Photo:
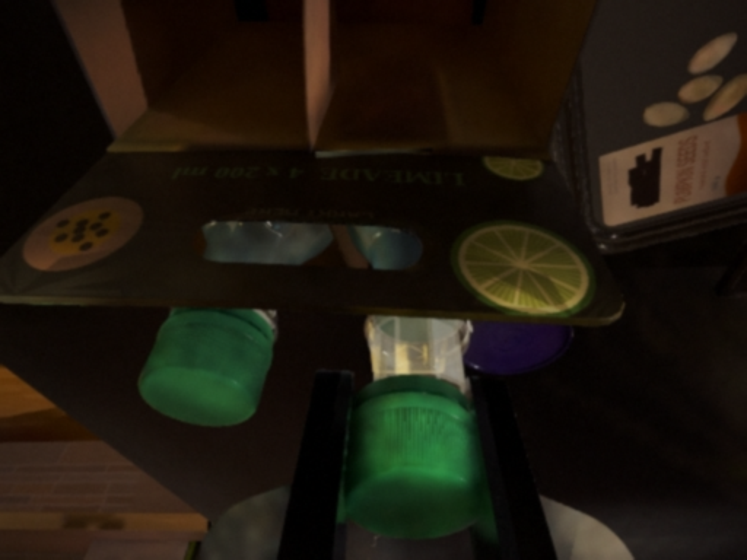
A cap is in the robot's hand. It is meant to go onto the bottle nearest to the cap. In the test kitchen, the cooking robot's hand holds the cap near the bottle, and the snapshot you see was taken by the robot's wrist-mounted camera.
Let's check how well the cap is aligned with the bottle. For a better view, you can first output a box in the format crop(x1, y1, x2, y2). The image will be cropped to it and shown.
crop(300, 310, 530, 540)
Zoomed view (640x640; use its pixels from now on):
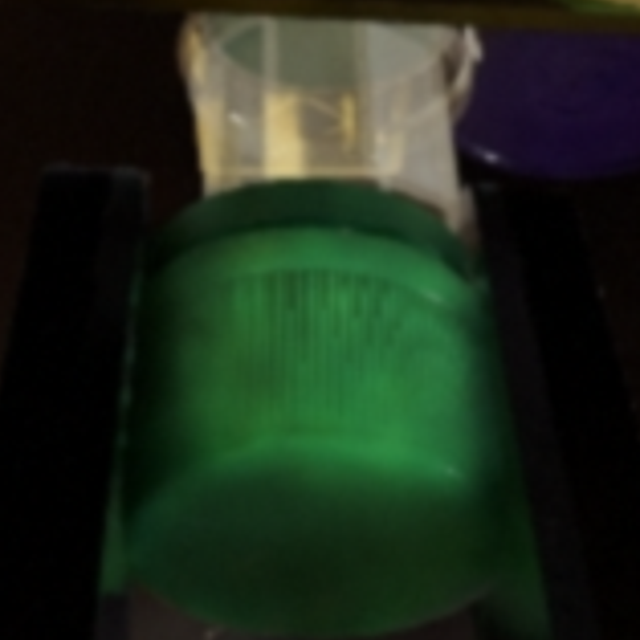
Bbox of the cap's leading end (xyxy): [135, 177, 475, 384]
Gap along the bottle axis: 5 mm
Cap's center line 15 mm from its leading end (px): [309, 492]
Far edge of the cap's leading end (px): [308, 384]

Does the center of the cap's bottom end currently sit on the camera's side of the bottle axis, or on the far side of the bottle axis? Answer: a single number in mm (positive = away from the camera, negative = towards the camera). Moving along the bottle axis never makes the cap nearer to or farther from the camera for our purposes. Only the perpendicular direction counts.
-2
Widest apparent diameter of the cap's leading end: 340 px
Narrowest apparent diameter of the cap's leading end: 207 px
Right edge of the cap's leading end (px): [476, 287]

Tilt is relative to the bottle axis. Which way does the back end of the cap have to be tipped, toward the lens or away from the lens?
Away from the lens

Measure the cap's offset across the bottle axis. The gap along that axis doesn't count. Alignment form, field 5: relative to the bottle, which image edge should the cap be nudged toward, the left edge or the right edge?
Right edge
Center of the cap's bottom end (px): [303, 289]
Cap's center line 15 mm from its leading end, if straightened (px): [309, 506]
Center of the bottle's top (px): [335, 240]
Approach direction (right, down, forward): [0.04, -0.71, 0.70]
